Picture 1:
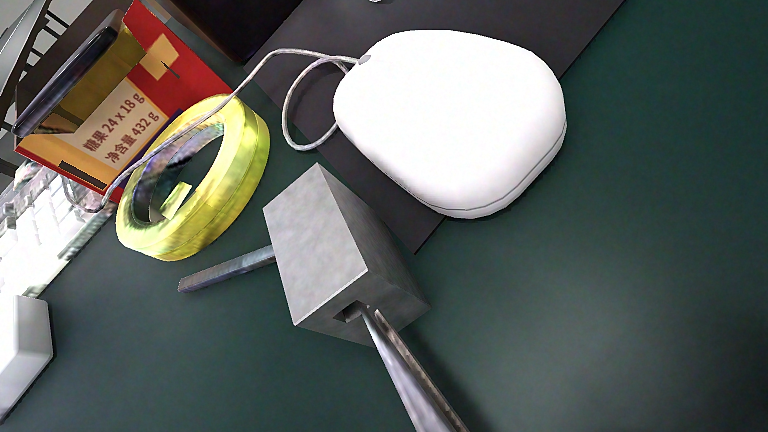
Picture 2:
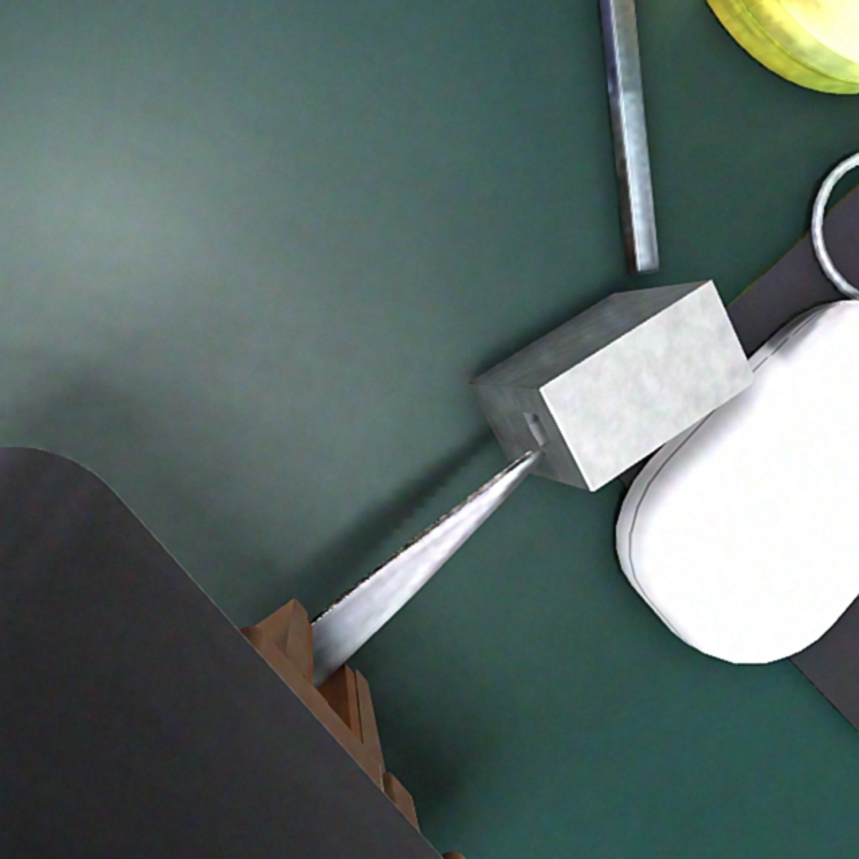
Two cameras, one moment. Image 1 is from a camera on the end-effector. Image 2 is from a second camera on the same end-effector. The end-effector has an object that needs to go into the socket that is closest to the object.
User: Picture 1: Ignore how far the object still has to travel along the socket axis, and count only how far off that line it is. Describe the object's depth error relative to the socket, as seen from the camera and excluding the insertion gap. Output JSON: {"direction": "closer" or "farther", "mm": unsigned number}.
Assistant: {"direction": "closer", "mm": 1}
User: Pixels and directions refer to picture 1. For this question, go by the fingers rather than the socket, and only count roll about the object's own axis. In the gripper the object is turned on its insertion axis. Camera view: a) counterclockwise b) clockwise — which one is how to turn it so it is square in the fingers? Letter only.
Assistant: b
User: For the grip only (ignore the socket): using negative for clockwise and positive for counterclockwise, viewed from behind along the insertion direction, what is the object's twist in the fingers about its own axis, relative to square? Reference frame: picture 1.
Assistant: 12°
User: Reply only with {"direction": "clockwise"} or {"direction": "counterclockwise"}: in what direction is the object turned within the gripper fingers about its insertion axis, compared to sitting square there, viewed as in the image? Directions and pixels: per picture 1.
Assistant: {"direction": "counterclockwise"}
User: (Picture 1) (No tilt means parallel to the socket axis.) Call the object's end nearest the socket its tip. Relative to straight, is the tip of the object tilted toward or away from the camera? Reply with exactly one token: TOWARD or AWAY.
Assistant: AWAY
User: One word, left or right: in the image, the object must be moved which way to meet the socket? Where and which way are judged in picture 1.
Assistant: left
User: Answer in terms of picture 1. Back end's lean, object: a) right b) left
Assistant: a
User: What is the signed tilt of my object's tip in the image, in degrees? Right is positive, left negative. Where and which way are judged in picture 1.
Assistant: -6°
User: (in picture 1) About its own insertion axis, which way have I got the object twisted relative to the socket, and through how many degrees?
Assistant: Counterclockwise, through 10 degrees.
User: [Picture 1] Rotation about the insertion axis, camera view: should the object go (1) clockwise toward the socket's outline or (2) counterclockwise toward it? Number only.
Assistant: 1
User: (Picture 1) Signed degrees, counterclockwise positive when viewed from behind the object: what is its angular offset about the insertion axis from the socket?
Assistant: +10
